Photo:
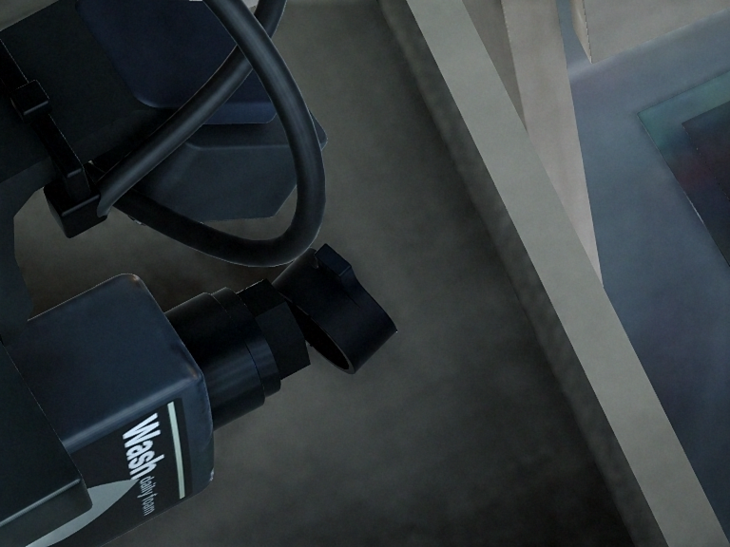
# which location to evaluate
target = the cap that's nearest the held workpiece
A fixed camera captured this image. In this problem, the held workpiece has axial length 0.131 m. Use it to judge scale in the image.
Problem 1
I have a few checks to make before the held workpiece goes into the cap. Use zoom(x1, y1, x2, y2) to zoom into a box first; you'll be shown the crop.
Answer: zoom(20, 90, 460, 530)
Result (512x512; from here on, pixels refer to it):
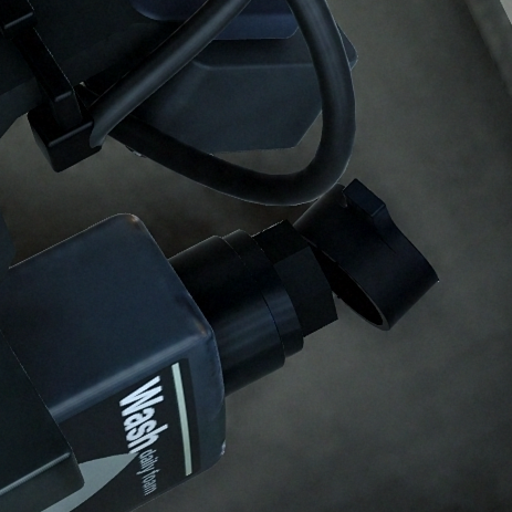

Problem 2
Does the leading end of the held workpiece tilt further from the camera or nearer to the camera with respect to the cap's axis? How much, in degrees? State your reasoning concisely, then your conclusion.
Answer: If it were straight, the held workpiece would be seen about 80° from end-on
It's seen about 76° from end-on
Its back end leans 80 - 76 = 4° nearer to the camera, so its leading end points further from the camera
=> Further, 4°

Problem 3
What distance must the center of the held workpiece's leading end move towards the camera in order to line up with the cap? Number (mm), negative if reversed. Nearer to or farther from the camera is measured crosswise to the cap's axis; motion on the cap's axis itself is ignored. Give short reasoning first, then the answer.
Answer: Leading end at (307, 270), cap at (337, 281)
Gap along the axis ≈ 4.7 mm
Pushed straight in, it lands at (322, 255)
Its miss has a component of 7.8 px nearer to the camera
Scale that way ≈ 0.85 px/mm
Offset = 7.8 / 0.85 = 9.2 mm
=> -9.2
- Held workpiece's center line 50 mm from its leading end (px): (96, 381)
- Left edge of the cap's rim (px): (293, 237)
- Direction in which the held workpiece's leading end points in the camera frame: [0.85, -0.45, 0.27]
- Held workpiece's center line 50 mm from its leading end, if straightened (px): (138, 441)
